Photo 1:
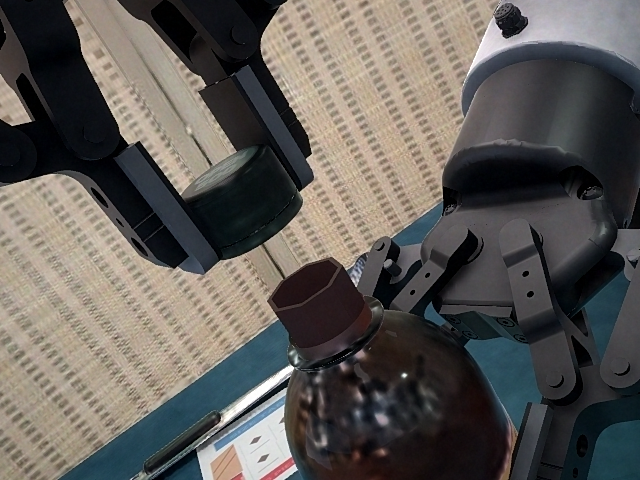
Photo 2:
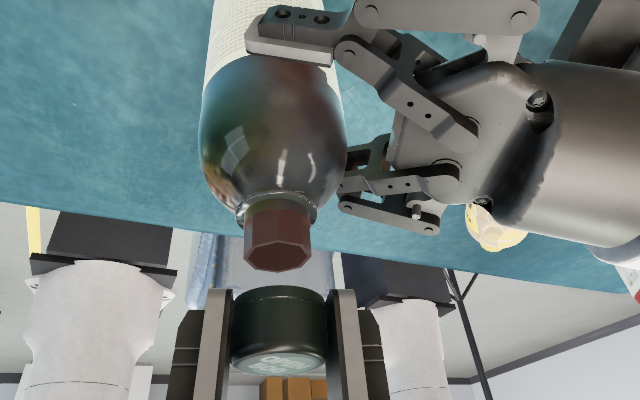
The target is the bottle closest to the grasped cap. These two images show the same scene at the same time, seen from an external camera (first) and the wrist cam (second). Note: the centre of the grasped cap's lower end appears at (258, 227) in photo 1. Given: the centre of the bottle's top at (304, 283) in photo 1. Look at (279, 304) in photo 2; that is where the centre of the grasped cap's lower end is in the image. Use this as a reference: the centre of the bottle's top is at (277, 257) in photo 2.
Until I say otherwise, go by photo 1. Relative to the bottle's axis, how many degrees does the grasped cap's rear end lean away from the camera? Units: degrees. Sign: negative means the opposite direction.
0
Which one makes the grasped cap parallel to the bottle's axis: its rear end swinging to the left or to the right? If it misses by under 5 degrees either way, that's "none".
none
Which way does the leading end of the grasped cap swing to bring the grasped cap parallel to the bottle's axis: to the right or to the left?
left
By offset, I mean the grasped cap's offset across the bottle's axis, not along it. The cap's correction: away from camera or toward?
Toward the camera.
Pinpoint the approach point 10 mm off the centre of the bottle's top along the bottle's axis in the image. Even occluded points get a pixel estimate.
(286, 255)
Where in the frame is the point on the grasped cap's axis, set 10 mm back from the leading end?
(238, 198)
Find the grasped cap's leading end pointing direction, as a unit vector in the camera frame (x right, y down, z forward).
[0.51, 0.78, 0.36]
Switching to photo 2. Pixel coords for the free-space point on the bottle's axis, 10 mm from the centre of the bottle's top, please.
(278, 283)
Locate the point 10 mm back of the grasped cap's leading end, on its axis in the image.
(279, 335)
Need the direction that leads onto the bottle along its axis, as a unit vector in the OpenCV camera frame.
[-0.08, -0.80, 0.59]
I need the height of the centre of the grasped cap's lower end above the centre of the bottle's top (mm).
20
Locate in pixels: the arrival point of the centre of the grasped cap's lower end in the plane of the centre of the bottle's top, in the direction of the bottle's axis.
(278, 250)
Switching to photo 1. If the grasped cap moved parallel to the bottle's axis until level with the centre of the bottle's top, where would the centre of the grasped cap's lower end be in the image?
(294, 282)
